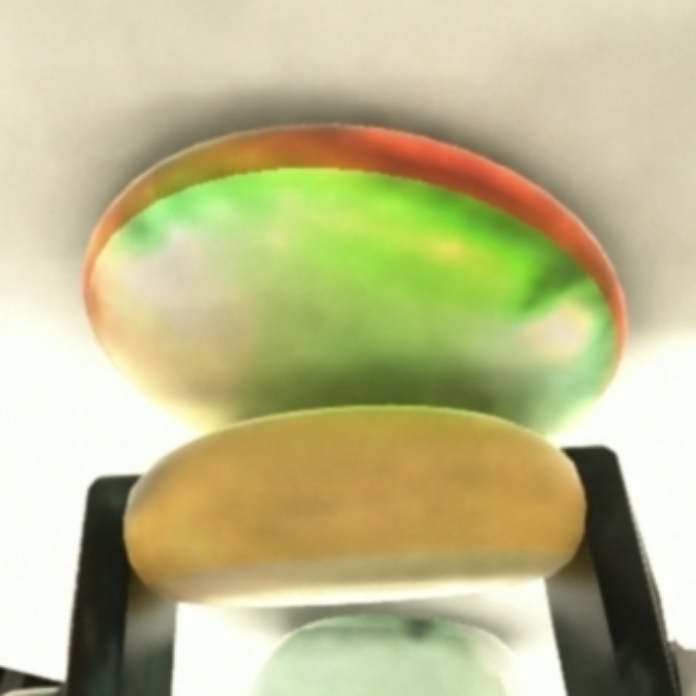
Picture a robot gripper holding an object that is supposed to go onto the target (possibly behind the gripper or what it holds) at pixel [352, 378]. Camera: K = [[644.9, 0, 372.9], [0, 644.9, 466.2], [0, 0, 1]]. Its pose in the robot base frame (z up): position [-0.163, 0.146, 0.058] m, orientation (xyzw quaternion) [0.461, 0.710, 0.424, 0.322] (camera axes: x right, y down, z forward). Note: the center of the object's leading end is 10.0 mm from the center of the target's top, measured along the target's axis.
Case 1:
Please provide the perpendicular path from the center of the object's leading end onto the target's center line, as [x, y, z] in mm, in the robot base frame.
[-5.6, -3.3, 0.0]
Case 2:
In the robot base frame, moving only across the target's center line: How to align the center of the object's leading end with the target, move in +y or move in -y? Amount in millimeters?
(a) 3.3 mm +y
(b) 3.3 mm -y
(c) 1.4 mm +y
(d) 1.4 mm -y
b
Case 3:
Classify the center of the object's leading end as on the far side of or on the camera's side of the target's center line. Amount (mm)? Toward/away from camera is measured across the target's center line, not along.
far side, 6.4 mm
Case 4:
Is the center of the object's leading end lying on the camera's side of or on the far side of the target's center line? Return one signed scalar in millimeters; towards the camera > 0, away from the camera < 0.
-6.4
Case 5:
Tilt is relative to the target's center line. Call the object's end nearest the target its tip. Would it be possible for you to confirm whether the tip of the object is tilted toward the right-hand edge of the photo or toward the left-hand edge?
It is tilted toward the left-hand edge.
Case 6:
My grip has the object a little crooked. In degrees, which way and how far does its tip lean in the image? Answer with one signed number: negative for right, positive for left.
9°
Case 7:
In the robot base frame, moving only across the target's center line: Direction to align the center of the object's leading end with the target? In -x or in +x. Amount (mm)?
-x, 5.6 mm
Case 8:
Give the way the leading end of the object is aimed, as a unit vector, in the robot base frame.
[-0.15, -0.20, -0.97]
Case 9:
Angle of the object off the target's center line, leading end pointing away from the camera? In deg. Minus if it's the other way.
-12
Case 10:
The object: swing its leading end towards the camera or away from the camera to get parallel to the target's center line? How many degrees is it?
away, 12 degrees
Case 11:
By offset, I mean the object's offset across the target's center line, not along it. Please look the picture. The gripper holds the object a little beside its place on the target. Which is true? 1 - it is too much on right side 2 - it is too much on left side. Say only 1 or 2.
1
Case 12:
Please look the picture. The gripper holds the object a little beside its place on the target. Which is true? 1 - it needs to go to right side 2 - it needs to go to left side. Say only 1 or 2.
2
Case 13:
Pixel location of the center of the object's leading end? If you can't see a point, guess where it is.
(355, 461)
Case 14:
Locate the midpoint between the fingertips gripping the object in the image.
(356, 463)
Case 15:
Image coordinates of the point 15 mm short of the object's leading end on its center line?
(362, 565)
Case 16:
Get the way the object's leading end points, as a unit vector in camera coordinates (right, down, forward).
[-0.07, -0.97, 0.23]
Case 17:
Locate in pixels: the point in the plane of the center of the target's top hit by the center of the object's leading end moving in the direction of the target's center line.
(360, 402)
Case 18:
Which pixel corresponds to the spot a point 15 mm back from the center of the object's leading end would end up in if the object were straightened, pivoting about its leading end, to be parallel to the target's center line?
(346, 561)
